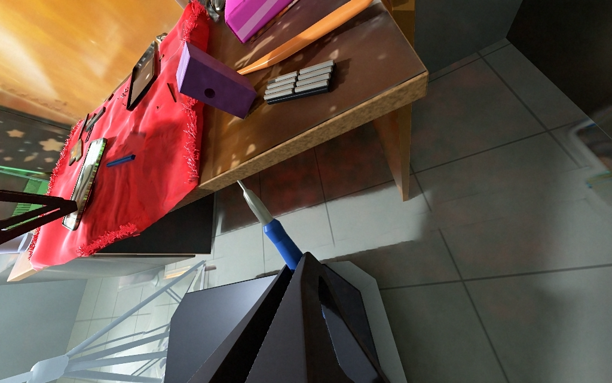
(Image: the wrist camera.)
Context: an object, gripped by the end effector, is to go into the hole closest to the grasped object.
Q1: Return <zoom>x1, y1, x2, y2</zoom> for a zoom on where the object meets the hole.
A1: <zoom>130, 40, 350, 260</zoom>
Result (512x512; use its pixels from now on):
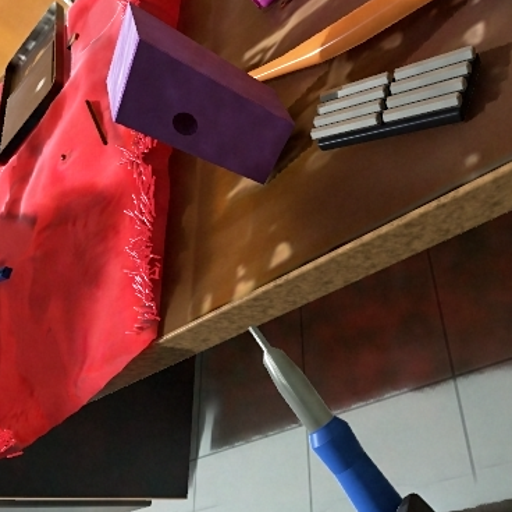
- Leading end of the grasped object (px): (251, 326)
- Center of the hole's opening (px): (185, 124)
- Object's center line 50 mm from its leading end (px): (378, 502)
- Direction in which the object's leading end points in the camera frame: [-0.55, -0.82, -0.13]
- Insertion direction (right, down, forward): [-0.43, -0.75, 0.50]
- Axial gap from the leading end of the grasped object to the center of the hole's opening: 93.7 mm
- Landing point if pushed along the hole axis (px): (183, 123)
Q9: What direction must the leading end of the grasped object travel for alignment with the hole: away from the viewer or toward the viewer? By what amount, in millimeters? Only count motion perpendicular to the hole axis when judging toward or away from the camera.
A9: Away, 0.4 mm
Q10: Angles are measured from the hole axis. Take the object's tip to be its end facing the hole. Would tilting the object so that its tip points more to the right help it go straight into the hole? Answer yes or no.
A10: yes
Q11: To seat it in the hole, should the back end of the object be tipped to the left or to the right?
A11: left
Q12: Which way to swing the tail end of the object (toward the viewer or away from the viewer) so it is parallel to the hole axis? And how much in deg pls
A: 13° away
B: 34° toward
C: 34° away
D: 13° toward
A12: B
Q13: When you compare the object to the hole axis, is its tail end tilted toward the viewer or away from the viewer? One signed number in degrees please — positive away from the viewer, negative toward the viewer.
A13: 34
